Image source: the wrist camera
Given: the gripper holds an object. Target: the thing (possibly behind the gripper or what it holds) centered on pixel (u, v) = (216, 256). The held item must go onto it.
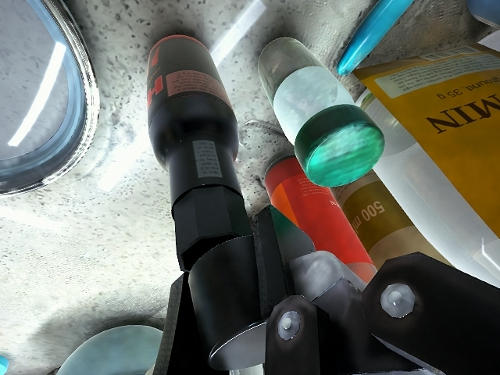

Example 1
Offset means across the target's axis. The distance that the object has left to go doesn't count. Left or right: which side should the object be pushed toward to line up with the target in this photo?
left
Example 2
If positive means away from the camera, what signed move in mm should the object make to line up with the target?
+4 mm
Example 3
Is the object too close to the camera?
Yes.
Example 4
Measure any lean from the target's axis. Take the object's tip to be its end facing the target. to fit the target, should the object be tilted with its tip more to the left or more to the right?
right
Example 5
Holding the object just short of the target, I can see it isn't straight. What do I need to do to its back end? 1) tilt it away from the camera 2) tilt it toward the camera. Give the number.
1
